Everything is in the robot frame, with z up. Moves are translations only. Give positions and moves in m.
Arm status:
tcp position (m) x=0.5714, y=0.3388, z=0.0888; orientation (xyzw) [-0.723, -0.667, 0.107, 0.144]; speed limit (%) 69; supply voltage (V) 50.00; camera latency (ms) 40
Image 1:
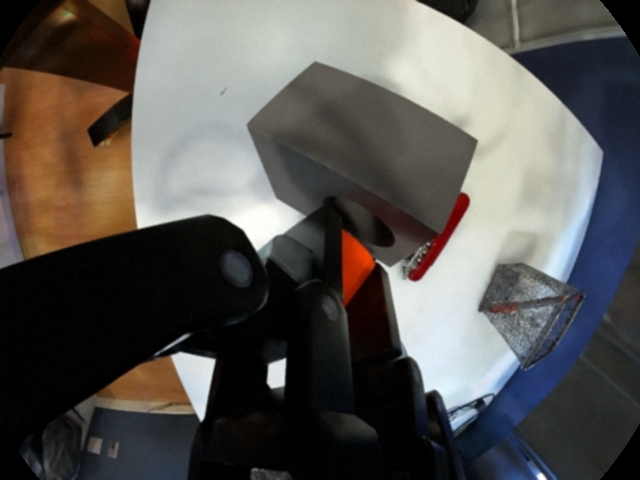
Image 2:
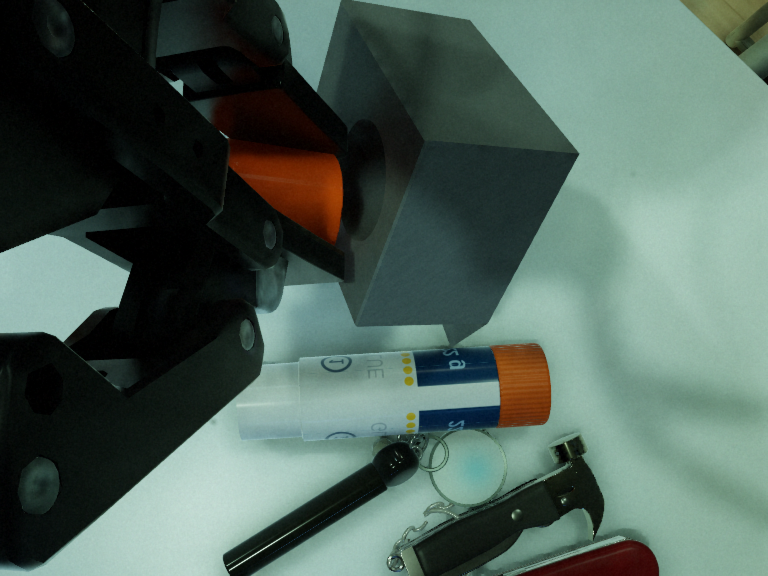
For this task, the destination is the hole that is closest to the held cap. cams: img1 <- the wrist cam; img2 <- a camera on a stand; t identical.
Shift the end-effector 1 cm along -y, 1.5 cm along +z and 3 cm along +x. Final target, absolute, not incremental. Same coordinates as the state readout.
x=0.6014, y=0.3288, z=0.1038
